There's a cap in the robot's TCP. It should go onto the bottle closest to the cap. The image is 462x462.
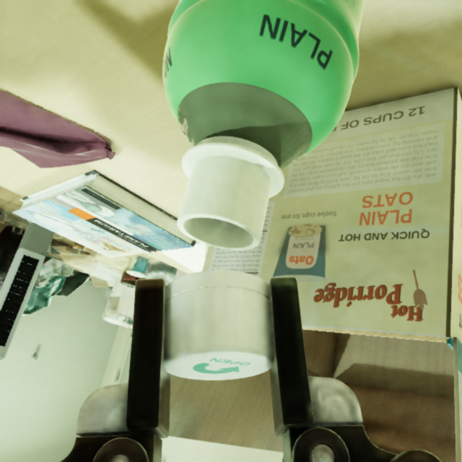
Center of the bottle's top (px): (218, 234)
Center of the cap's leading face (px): (217, 293)
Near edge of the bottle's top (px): (221, 217)
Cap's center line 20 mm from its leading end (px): (218, 364)
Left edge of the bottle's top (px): (176, 224)
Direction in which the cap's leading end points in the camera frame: [-0.03, -0.85, 0.52]
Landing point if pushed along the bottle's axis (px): (230, 239)
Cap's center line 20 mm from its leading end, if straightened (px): (201, 365)
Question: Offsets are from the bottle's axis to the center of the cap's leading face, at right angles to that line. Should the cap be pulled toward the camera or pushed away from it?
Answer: pulled
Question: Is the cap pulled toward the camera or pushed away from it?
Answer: pushed
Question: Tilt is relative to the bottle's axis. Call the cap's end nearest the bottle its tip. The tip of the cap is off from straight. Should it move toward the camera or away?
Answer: toward
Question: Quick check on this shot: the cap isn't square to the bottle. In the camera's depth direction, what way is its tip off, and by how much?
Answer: Away from the camera, 11°
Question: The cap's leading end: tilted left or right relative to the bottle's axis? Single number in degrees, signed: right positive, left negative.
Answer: -13
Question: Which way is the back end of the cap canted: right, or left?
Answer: It's canted right.
